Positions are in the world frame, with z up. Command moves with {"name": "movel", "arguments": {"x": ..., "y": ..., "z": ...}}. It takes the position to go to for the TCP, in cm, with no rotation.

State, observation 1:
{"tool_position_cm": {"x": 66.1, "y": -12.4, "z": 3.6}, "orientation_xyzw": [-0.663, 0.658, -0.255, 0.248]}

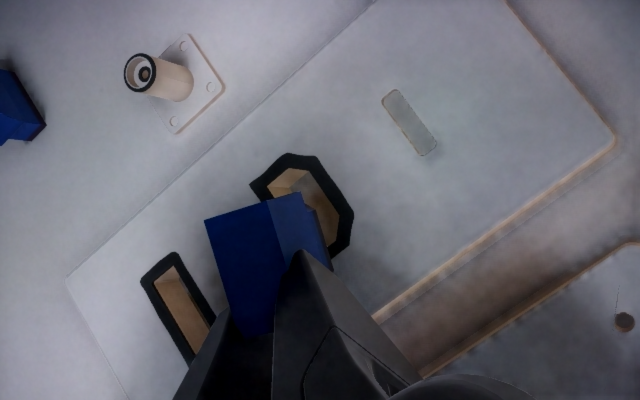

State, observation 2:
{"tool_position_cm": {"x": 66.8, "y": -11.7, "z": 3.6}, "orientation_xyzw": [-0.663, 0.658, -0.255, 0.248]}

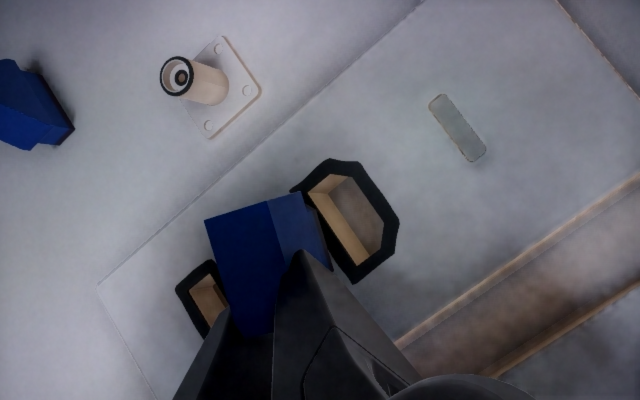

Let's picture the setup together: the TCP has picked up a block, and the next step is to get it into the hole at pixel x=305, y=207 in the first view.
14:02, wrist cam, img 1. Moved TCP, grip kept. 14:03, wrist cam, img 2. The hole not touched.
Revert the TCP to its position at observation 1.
{"name": "movel", "arguments": {"x": 66.1, "y": -12.4, "z": 3.6}}
